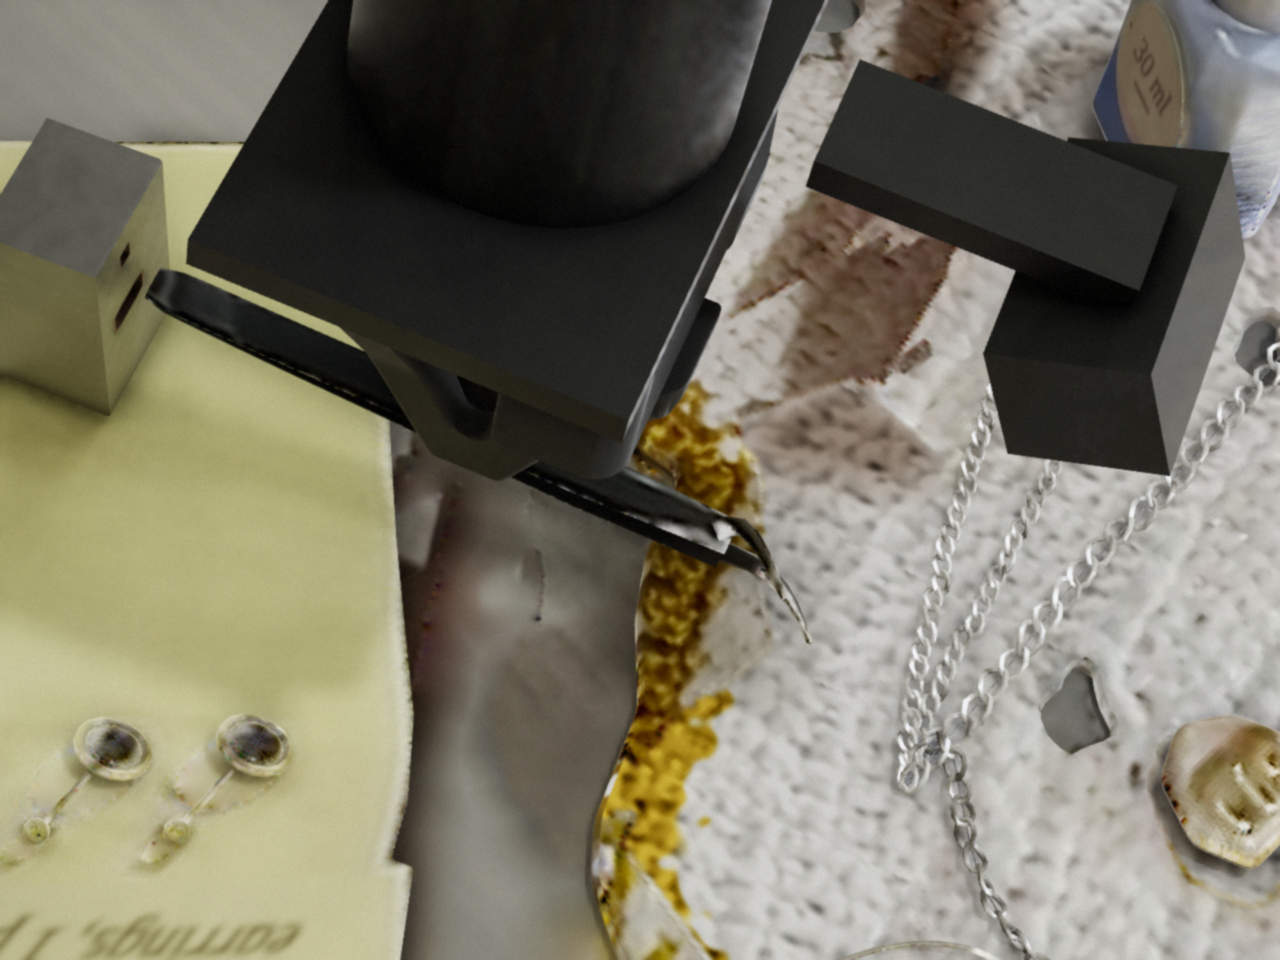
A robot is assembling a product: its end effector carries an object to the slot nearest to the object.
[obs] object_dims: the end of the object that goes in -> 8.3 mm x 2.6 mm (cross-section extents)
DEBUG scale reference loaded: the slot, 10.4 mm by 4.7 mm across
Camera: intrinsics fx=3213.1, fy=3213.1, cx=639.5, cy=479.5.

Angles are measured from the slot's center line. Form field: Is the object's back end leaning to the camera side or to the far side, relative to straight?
The back end leans 7° to the far side.

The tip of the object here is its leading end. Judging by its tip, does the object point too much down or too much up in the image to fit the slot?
up

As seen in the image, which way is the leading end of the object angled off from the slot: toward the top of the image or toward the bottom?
top

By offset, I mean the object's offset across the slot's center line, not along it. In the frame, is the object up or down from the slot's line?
It's up from the line in the frame.

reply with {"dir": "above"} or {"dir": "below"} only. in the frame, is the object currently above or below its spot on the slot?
{"dir": "above"}

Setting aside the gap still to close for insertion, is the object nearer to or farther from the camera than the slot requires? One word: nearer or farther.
nearer

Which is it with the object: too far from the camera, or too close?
Too close to the camera, 1.2 mm.
